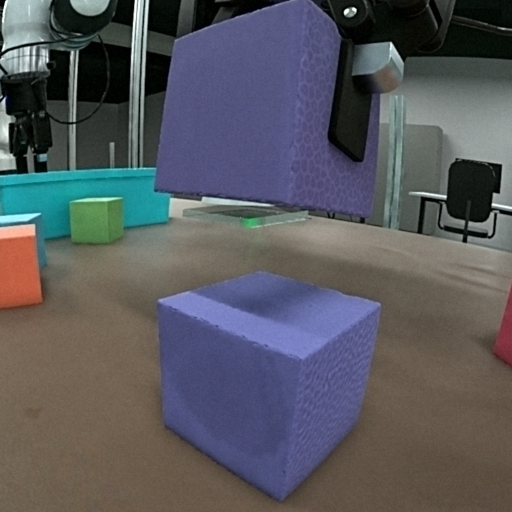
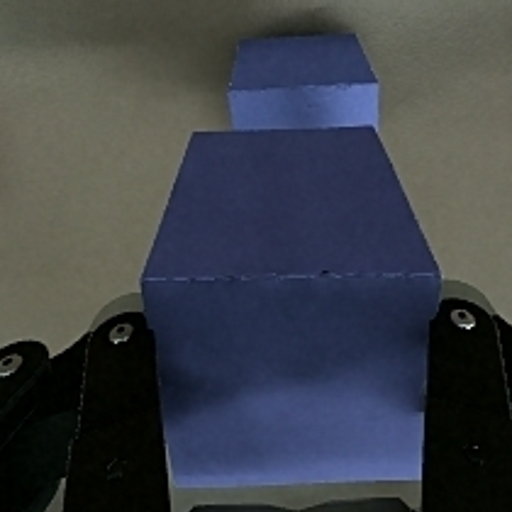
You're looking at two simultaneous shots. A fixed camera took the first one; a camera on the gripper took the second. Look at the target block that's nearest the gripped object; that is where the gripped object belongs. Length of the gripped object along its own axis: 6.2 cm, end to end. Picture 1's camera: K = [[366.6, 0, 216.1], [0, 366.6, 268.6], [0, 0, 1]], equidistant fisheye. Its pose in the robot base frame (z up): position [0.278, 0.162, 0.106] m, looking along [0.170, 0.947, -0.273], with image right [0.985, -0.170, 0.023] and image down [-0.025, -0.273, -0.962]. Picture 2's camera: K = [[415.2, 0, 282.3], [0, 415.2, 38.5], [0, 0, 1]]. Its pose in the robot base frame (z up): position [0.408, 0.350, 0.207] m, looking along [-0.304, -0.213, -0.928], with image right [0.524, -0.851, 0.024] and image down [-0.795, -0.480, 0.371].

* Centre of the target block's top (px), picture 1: x=274, y=301
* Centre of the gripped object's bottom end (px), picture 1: x=265, y=204
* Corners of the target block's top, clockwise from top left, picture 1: x=154, y=298, x=260, y=268, x=383, y=301, x=300, y=361
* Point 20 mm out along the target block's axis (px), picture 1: x=278, y=247
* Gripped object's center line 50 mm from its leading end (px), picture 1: x=279, y=74
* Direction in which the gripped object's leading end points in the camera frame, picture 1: [-0.11, 0.98, 0.19]
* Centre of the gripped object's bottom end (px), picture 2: x=286, y=203
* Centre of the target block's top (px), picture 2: x=307, y=150
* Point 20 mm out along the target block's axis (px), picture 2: x=311, y=182
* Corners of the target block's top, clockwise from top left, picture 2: x=227, y=92, x=380, y=82, x=377, y=201, x=242, y=210
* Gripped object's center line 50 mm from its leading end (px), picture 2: x=292, y=339
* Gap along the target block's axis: 3.42 cm
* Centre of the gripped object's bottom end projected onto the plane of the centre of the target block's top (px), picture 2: x=284, y=144
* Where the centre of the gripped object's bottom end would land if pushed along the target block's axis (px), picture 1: x=261, y=292
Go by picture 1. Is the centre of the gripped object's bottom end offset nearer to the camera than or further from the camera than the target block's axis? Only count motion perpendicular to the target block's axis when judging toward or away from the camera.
Further
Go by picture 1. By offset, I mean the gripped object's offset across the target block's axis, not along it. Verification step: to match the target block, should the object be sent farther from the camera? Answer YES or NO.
NO
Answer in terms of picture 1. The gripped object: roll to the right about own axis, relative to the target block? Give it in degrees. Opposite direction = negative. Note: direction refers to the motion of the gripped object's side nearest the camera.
-1
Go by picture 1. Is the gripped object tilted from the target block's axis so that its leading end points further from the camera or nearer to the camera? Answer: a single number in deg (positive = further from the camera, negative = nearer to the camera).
-6
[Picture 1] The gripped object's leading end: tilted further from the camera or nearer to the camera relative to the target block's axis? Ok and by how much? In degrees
Nearer, 6°
